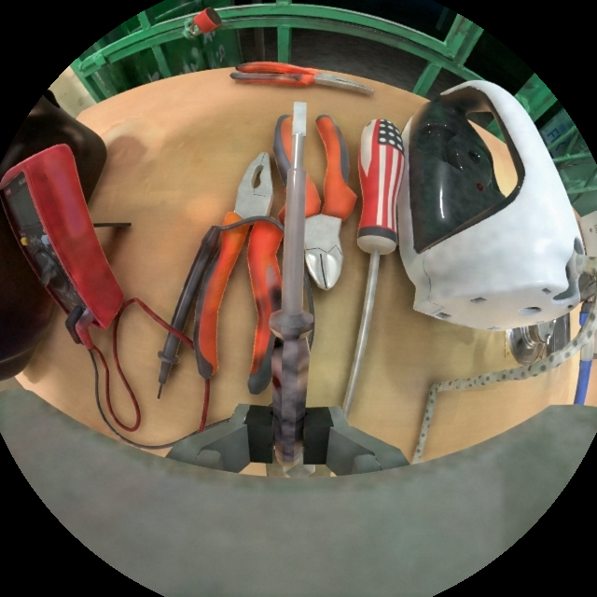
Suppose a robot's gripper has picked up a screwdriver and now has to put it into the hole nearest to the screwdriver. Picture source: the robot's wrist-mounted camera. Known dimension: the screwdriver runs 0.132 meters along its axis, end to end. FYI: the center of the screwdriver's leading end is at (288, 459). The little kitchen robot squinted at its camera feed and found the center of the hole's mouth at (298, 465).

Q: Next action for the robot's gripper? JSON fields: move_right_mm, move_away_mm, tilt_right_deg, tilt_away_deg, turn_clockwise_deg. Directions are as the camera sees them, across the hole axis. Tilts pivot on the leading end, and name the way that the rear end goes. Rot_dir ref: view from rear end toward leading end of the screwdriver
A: {"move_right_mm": 5.2, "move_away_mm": 2.8, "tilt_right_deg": -1, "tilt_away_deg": 1, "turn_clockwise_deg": 0}
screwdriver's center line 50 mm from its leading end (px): (290, 382)
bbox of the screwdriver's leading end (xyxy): [277, 451, 298, 468]
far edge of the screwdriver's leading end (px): (288, 451)
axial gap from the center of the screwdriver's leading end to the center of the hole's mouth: 1.07 cm
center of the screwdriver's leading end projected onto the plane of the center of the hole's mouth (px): (288, 469)
